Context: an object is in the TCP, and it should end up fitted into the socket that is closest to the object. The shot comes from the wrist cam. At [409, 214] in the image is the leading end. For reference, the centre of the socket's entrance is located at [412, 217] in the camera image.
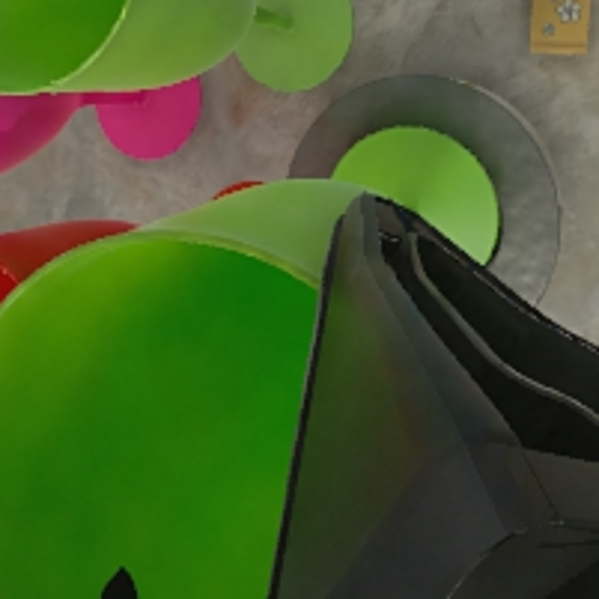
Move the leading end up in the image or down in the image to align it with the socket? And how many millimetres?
Down, 4.1 mm
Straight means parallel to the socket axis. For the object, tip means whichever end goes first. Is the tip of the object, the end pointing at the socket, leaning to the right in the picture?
No
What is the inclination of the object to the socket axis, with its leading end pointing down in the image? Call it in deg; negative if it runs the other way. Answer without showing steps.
-4
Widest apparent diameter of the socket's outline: 183 px
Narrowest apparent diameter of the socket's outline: 171 px
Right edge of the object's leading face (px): [498, 217]
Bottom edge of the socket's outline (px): [412, 308]
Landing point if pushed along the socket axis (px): [417, 208]
